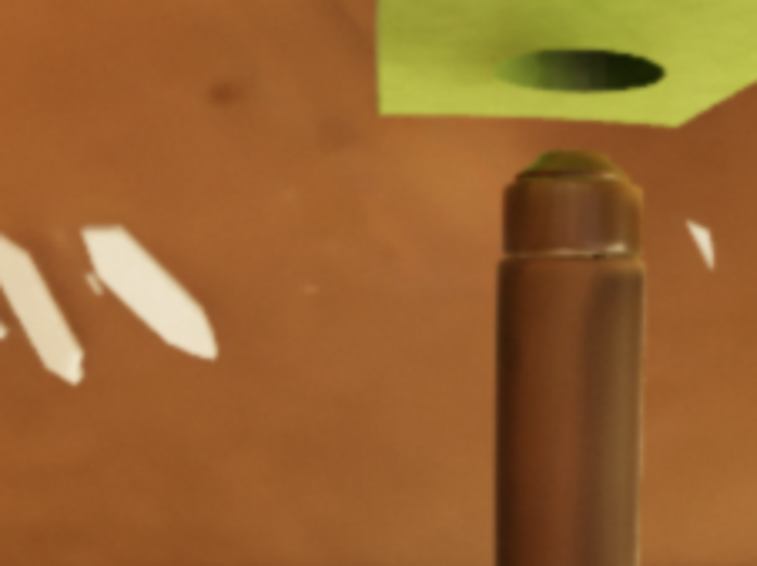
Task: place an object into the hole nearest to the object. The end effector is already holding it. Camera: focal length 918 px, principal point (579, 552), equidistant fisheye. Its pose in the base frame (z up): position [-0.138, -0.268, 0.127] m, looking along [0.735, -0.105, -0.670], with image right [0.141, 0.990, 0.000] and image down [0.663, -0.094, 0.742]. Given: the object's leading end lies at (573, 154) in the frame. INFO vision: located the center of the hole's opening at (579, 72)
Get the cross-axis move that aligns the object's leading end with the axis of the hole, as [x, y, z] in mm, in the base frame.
[-2.4, 0.8, 3.8]
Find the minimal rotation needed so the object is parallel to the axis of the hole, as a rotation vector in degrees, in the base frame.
[0, -1, 0]
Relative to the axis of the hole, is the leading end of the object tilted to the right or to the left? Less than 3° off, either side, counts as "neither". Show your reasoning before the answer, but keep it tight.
Leading end at (573, 154)
30 mm back along its center line: (567, 465)
If it were straight, that would be at (568, 466)
The difference has a component of 1.0 px to the left
At about 10.33 px/mm, that's 1.0 / 10.33 = 0.1 mm
Its tail end leans asin(0.1 / 30) = 0° that way
So: neither
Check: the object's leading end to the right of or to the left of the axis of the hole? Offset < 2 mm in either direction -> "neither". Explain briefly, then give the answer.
Leading end at (573, 154), hole at (579, 72)
Gap along the axis ≈ 7.0 mm
Pushed straight in, it lands at (574, 84)
Its miss has a component of 4.5 px to the left
Scale that way ≈ 10.91 px/mm
Offset = 4.5 / 10.91 = 0.4 mm
So: neither
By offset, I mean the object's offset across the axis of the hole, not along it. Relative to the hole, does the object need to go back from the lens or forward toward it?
Forward toward the lens, 4.6 mm.
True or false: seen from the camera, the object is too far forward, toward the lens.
False
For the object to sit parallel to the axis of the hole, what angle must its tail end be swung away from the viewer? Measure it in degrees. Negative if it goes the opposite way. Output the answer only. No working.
-1
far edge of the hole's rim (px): (578, 92)
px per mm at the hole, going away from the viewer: 2.8
